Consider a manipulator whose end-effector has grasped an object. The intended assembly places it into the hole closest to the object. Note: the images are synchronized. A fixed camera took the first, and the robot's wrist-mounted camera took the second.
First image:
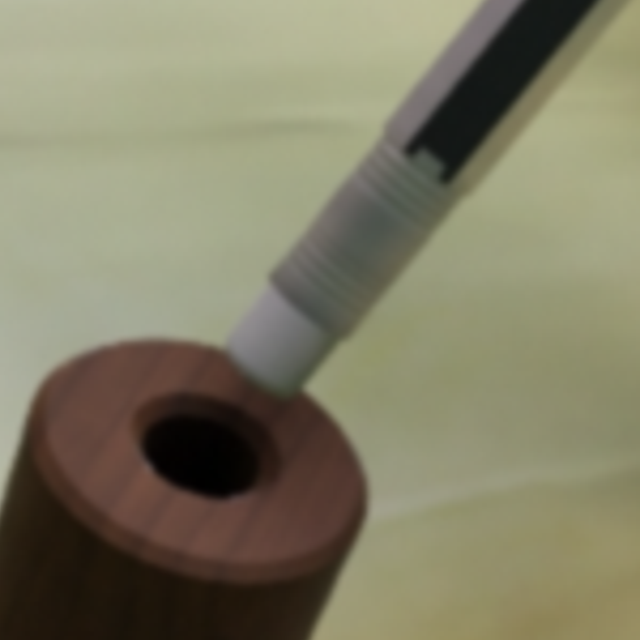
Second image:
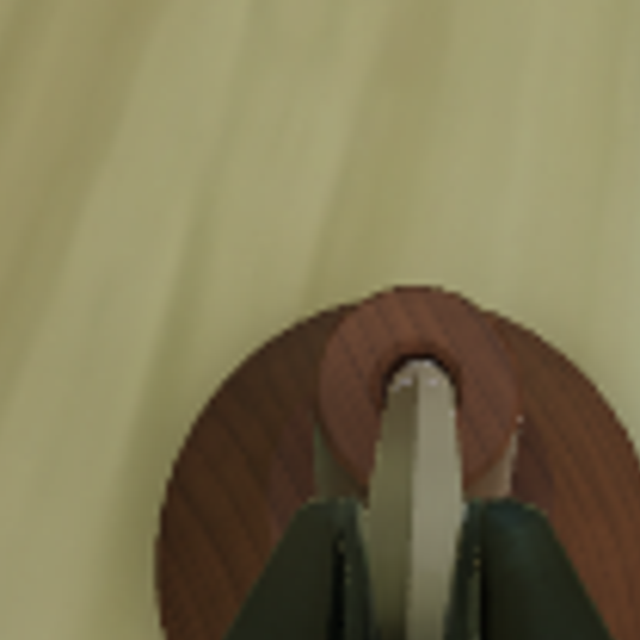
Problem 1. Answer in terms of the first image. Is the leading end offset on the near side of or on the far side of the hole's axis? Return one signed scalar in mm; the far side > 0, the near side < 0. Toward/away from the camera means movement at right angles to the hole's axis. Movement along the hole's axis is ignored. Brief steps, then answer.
The first image: leading end at [253, 375], hole at [206, 444]
The second image: leading end at [420, 390], hole at [417, 384]
Let g be the gap along the axis, d the offset away from the first image's camera, and s the offset to the right in the first image
s ≈ 1.4 mm
In the first image it looks 5.9 mm out along the axis: 0.78 g + 0.63 d = 5.9
In the second image it looks -0.6 mm out along the axis: 0.37 g - 0.72 d - 0.59 s = -0.6
Solving: g = 5.5 mm, d = 2.5 mm
So: +2.5
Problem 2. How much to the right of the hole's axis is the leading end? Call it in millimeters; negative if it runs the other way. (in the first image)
+1.4
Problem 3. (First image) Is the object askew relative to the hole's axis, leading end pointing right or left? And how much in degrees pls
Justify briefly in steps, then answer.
Leading end at [253, 375]
30 mm back along its center line: [514, 51]
If it were straight, that would be at [390, 25]
The difference has a component of 131.6 px right
At about 14.86 px/mm, that's 131.6 / 14.86 = 8.9 mm
Its tail end leans asin(8.9 / 30) = 17° that way, so its leading end points left
So: left, 17°
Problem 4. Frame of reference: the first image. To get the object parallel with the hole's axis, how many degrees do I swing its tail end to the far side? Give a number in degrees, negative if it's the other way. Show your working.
If it were straight, the object would be seen about 54° from end-on
It's seen about 77° from end-on
Its tail end leans 77 - 54 = 23° to the far side, so its leading end points to the near side
So: -23
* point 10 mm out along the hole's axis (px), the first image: [245, 341]
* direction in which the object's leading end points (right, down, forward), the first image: [-0.63, 0.76, 0.18]
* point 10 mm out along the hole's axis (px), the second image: [418, 351]
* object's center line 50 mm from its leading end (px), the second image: [418, 461]
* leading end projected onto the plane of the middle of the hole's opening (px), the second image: [419, 408]
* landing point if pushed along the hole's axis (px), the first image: [231, 431]
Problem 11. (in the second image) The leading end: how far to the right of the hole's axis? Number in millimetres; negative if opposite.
+0.5
